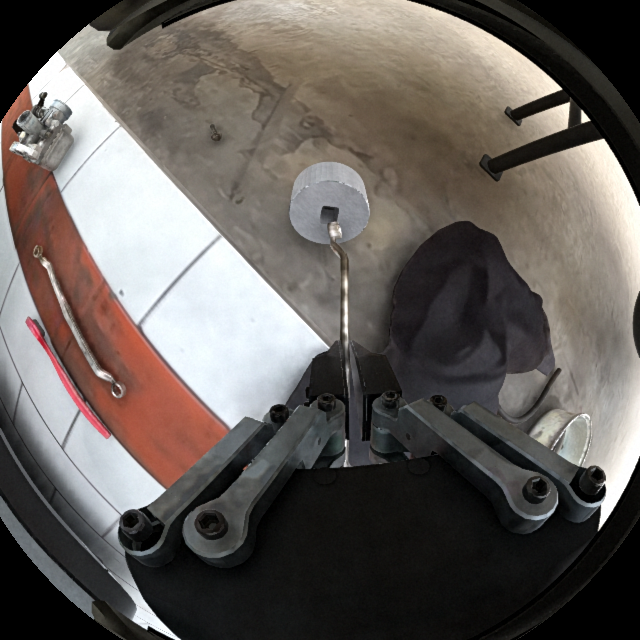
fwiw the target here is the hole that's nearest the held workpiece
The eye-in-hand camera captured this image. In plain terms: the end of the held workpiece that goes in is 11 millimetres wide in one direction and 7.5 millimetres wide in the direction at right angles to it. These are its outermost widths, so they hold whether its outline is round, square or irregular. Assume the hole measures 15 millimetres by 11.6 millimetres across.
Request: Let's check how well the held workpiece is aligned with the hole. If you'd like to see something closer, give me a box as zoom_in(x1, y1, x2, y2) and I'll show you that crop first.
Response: zoom_in(290, 180, 390, 280)
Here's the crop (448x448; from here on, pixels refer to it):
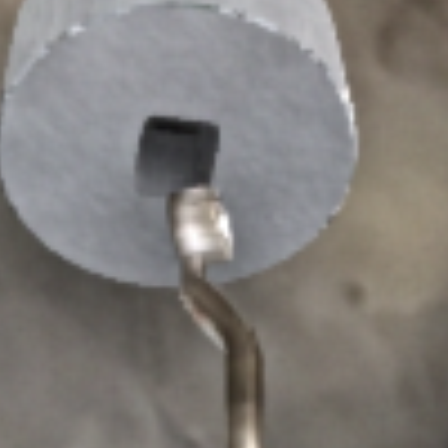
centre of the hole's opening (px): (175, 159)
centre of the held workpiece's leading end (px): (196, 194)
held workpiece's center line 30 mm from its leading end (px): (200, 382)
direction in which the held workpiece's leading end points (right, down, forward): [0.01, -0.97, 0.25]
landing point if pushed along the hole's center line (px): (195, 158)
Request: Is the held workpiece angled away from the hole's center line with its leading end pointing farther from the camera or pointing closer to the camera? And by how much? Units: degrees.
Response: closer, 16 degrees
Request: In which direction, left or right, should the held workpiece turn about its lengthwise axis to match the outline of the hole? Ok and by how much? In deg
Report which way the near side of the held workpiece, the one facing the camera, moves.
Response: right, 23 degrees
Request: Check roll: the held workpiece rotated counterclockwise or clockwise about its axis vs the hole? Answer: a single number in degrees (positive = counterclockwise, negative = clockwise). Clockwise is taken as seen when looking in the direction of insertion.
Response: 23
